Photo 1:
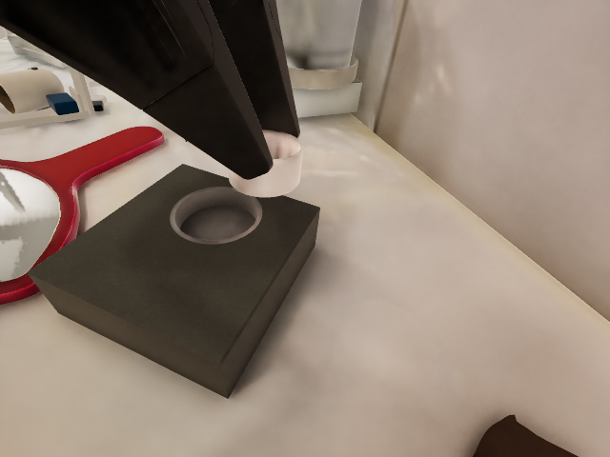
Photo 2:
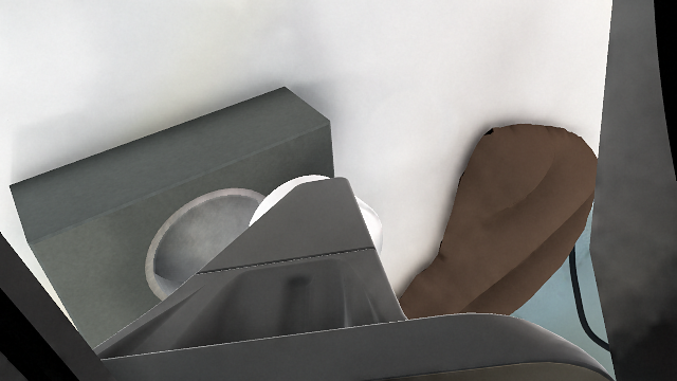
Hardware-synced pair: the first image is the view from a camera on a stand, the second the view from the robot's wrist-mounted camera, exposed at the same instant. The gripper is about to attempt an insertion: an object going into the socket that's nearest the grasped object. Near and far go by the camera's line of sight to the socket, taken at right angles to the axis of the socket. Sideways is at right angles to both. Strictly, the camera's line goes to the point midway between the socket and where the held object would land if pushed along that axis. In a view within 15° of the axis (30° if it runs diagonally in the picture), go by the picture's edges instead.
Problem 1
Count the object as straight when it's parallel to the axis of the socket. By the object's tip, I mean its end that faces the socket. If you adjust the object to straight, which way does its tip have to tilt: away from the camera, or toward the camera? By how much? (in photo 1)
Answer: Away from the camera, 5 degrees
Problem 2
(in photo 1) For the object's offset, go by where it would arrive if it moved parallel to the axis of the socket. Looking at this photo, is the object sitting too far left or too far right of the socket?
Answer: It's sitting too far right.
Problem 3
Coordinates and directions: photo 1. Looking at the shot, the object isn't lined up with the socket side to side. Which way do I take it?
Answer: Left
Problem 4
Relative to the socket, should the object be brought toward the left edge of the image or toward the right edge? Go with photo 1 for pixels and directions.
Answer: It should be brought toward the left edge.
